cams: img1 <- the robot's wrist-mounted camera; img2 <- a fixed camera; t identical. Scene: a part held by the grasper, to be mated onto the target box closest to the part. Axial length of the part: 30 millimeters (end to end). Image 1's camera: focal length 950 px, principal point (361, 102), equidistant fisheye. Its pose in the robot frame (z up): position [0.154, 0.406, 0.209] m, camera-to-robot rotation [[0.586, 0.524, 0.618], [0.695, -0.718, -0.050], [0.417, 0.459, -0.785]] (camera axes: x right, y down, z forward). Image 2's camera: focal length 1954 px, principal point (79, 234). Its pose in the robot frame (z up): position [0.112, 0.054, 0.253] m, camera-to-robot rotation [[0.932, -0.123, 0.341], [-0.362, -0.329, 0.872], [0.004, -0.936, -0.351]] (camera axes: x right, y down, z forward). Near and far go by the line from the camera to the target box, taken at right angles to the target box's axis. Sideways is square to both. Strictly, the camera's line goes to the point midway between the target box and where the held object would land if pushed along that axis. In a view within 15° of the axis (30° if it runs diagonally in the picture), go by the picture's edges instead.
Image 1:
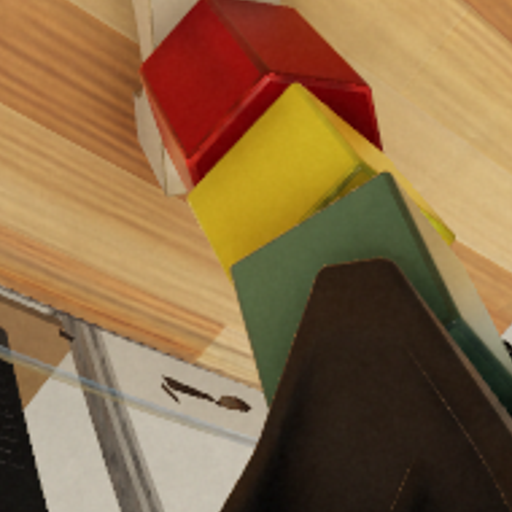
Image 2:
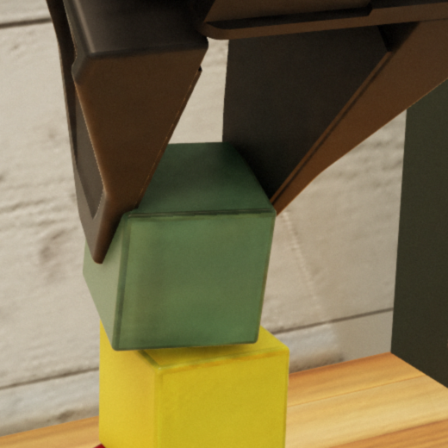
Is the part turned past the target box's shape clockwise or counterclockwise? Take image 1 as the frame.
clockwise

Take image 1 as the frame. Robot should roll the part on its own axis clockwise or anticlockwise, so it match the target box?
anticlockwise

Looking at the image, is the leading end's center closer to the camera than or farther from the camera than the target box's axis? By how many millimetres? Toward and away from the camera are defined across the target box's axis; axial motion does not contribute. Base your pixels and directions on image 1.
closer, 5 mm

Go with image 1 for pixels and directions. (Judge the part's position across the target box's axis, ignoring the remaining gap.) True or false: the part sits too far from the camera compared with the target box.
False

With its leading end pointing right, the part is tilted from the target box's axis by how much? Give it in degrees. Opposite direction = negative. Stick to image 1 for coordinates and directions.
+10

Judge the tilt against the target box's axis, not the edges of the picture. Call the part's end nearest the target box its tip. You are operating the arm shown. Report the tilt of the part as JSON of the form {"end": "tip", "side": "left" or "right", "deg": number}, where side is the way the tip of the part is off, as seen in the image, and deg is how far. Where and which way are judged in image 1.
{"end": "tip", "side": "right", "deg": 10}

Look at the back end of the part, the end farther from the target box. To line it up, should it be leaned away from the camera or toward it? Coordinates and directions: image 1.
Toward it

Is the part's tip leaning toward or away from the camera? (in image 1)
It's leaning toward the camera.
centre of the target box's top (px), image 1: (353, 267)
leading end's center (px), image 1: (350, 264)
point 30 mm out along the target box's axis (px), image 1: (439, 388)
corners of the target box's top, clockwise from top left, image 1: (363, 162), (460, 241), (343, 356), (234, 293)
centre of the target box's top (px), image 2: (194, 329)
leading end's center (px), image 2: (167, 309)
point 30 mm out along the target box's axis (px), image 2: (198, 186)
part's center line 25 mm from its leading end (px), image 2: (180, 199)
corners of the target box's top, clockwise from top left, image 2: (99, 312), (227, 293), (292, 347), (157, 368)
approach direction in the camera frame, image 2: [0.00, 0.94, 0.35]
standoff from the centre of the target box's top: 5 mm
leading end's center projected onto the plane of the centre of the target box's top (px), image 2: (167, 330)
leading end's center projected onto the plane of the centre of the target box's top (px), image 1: (339, 248)
